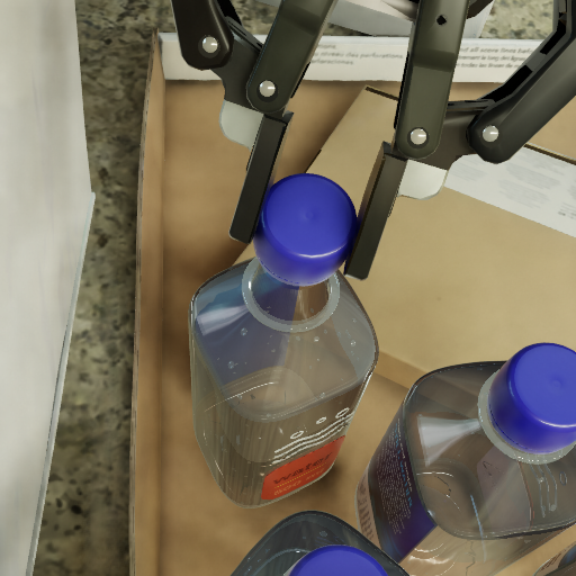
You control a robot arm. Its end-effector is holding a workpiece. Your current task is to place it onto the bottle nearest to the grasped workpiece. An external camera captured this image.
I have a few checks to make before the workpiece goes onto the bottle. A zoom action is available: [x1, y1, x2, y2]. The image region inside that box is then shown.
[230, 170, 370, 310]
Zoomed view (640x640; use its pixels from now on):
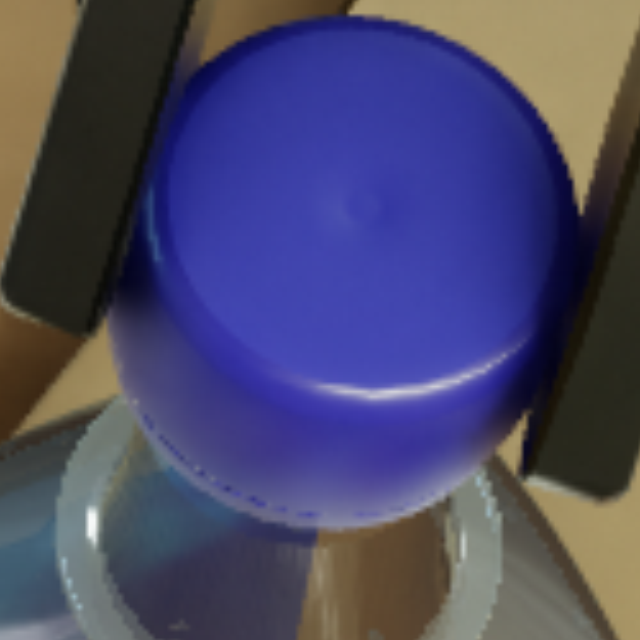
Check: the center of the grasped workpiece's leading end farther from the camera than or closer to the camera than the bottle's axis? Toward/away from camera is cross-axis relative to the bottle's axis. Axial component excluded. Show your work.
Leading end at (317, 336), bottle at (303, 403)
Gap along the axis ≈ 4.5 mm
Pushed straight on, it lands at (311, 371)
Its miss has a component of 33.1 px farther from the camera
Scale that way ≈ 12.07 px/mm
Offset = 33.1 / 12.07 = 2.7 mm
Answer: Farther
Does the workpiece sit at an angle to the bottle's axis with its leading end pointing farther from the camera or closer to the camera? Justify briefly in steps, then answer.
If it were straight, the workpiece would be seen about 33° from end-on
It's seen about 24° from end-on
Its rear end leans 33 - 24 = 9° closer to the camera, so its leading end points farther from the camera
Answer: Farther
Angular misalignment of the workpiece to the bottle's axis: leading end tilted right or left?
Left
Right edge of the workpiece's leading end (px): (523, 378)
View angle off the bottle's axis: 32 degrees
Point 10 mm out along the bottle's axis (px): (317, 325)
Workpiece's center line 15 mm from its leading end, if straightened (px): (339, 212)
